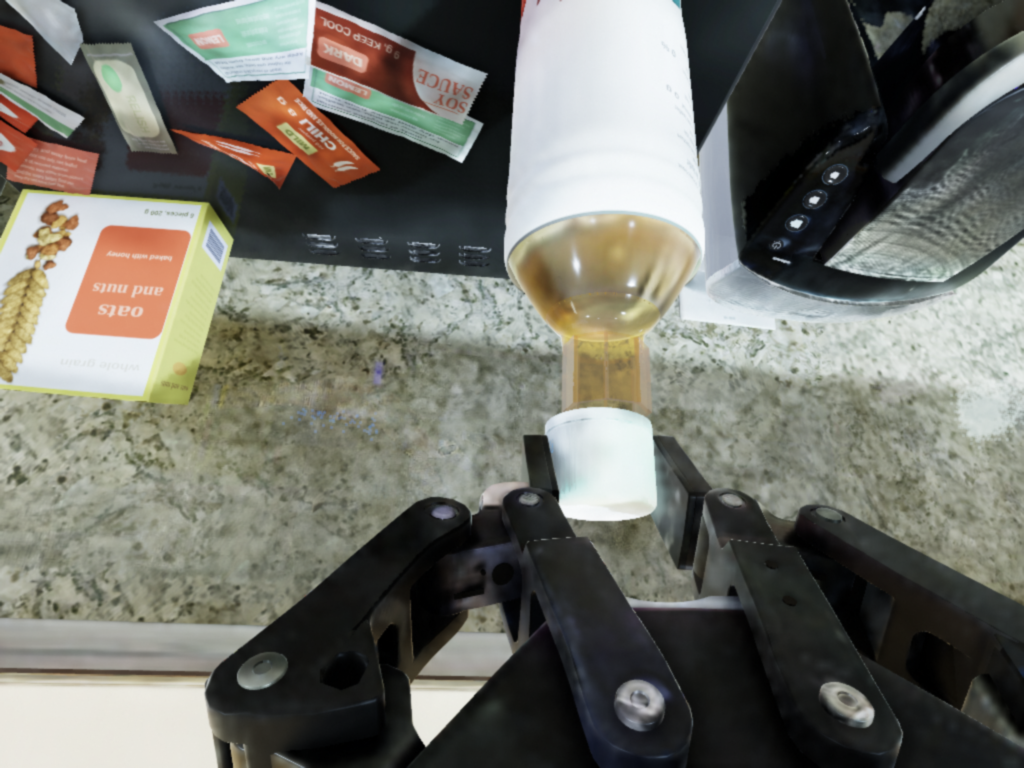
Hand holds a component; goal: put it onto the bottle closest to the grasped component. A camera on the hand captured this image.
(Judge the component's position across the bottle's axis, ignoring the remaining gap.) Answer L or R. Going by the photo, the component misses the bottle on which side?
L

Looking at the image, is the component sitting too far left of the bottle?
Yes

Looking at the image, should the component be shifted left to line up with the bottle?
No

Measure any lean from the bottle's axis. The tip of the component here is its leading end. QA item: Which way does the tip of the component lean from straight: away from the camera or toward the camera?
The tip leans 6° away from the camera.

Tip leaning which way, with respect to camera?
Away from the camera.

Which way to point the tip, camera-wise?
Toward the camera.
